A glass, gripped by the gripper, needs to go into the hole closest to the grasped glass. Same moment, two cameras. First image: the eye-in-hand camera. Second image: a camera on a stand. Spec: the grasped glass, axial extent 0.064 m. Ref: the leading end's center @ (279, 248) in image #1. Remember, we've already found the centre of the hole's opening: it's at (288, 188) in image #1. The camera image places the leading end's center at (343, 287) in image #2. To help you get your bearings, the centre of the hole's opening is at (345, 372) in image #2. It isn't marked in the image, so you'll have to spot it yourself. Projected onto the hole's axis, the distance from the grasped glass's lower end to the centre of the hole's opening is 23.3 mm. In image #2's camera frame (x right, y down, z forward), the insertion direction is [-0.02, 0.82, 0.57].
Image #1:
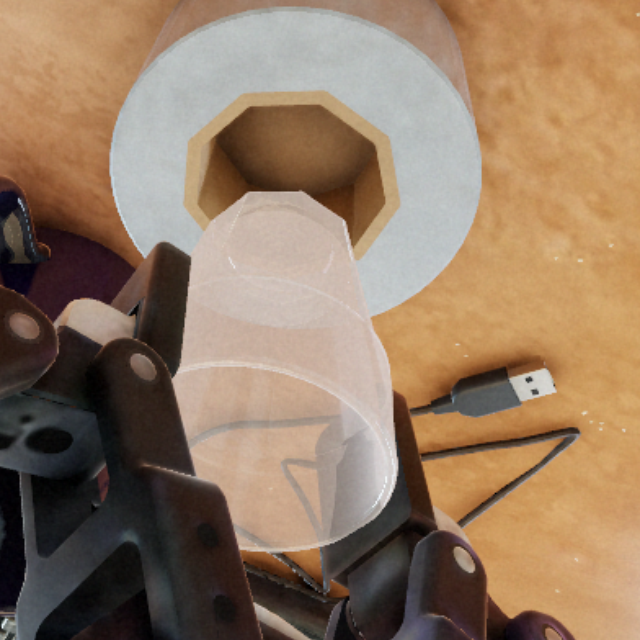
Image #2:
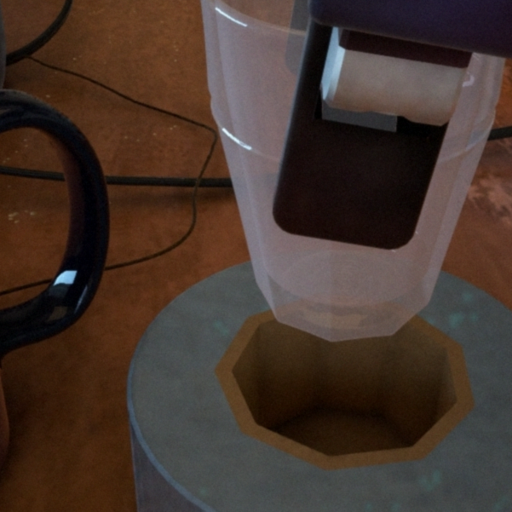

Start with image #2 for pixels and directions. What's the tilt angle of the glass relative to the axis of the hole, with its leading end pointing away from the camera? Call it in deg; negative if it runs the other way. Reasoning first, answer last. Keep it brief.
Leading end at (343, 287)
30 mm back along its center line: (349, 157)
If it were straight, that would be at (352, 155)
The difference has a component of 1.6 px closer to the camera
At about 2.76 px/mm, that's 1.6 / 2.76 = 0.6 mm
Its rear end leans asin(0.6 / 30) = 1° that way, so its leading end points farther from the camera
Answer: 1
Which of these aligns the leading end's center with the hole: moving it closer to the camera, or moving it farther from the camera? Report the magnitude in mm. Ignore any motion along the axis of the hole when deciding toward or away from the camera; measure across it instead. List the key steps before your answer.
Image #2: leading end at (343, 287), hole at (345, 372)
Image #1: leading end at (279, 248), hole at (288, 188)
Let g be the gap along the axis, d the offset away from image #2's camera, and s the offset to the right in image #2
s ≈ -1.6 mm
In image #2 it looks 16.5 mm out along the axis: 0.74 g + 0.67 d = 16.5
In image #1 it looks 13.7 mm out along the axis: 0.52 g - 0.5 d - 0.69 s = 13.7
Solving: g = 23.2 mm, d = -1.0 mm
Answer: farther, 1.0 mm
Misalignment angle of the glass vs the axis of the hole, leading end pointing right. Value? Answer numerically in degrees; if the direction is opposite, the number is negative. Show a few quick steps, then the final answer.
Leading end at (343, 287)
30 mm back along its center line: (349, 157)
If it were straight, that would be at (352, 155)
The difference has a component of 3.2 px left
At about 5.56 px/mm, that's 3.2 / 5.56 = 0.6 mm
Its rear end leans asin(0.6 / 30) = 1° that way, so its leading end points right
Answer: 1
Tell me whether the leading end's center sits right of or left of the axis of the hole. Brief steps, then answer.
Leading end at (343, 287), hole at (345, 372)
Gap along the axis ≈ 23.3 mm
Pushed straight in, it lands at (337, 375)
Its miss has a component of 7.5 px left
Scale that way ≈ 4.74 px/mm
Offset = 7.5 / 4.74 = 1.6 mm
Answer: left
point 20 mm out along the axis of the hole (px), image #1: (281, 233)
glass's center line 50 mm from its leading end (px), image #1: (256, 408)
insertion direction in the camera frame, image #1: [0.17, -0.60, 0.78]
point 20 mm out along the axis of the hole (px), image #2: (350, 298)
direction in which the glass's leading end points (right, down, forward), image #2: [0.00, 0.81, 0.58]
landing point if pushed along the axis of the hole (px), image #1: (287, 195)
